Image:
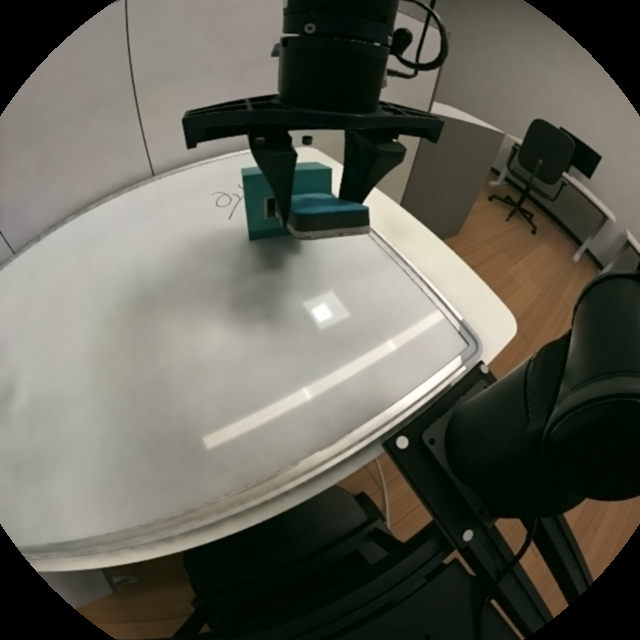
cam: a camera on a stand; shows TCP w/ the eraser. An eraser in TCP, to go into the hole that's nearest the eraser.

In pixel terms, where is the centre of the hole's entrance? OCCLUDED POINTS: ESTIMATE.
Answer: (293, 205)
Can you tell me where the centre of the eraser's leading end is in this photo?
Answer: (299, 203)
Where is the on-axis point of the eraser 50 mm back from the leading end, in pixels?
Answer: (312, 210)
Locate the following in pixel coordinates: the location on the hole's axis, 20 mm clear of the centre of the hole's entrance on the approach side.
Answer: (298, 211)
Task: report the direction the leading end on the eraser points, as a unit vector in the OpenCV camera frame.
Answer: [-0.29, -0.51, 0.81]
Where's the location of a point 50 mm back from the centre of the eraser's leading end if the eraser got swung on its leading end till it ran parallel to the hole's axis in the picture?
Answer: (313, 219)
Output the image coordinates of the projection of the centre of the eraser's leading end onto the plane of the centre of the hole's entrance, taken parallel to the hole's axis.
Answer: (298, 202)
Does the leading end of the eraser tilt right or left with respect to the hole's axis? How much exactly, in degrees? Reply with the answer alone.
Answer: 0 deg
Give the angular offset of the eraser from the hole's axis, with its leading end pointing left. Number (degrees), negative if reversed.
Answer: 0
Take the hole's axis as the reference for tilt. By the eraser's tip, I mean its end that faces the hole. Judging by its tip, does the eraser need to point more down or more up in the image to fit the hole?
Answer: up
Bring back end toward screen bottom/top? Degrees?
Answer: Toward screen bottom, 9°
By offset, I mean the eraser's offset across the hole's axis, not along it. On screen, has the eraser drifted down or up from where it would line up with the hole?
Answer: Up
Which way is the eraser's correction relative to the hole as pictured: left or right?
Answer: Left
